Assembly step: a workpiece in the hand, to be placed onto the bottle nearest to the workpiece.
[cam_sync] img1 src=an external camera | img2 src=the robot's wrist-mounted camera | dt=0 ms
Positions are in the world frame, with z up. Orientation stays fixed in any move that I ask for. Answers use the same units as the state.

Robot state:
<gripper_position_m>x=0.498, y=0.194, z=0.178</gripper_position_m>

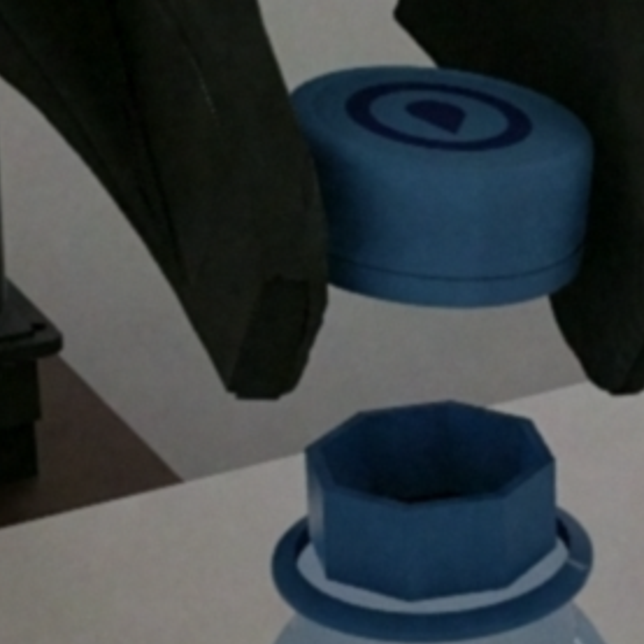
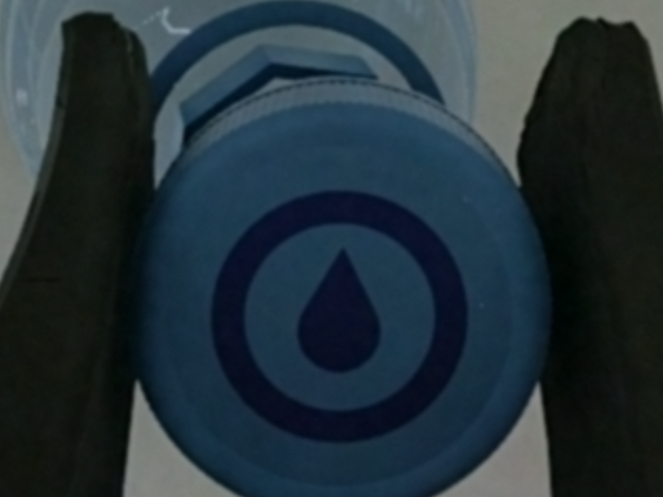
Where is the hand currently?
x=0.498, y=0.194, z=0.178
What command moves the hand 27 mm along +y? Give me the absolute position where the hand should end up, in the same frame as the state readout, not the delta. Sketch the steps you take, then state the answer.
Now at x=0.498, y=0.194, z=0.178
Move by x=0.000, y=0.027, z=0.000
x: 0.498 + 0.000 = 0.498
y: 0.194 + 0.027 = 0.221
z: 0.178 + 0.000 = 0.178
So: x=0.498, y=0.221, z=0.178
